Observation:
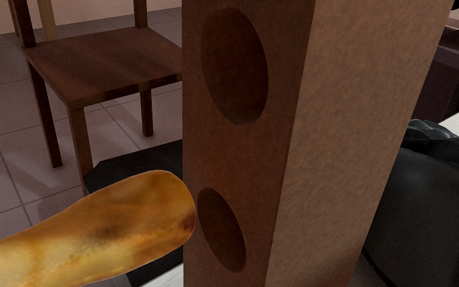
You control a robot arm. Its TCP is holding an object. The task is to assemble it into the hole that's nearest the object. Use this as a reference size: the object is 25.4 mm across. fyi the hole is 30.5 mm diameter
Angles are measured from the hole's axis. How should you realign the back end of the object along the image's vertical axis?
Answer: Tilt it up
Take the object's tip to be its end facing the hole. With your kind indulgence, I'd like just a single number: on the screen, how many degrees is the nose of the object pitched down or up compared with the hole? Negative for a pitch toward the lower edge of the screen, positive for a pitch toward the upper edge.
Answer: +2°
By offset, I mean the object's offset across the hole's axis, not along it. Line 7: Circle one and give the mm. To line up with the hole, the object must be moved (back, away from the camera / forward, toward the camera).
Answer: Back, away from the camera, 6 mm
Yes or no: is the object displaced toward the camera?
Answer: Yes
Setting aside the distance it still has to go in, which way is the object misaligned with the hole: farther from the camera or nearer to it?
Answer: Nearer
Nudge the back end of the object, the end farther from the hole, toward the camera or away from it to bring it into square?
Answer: Away from it
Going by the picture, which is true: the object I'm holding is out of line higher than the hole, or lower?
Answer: higher
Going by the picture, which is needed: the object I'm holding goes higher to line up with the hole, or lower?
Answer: lower
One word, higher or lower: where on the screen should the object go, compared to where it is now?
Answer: lower
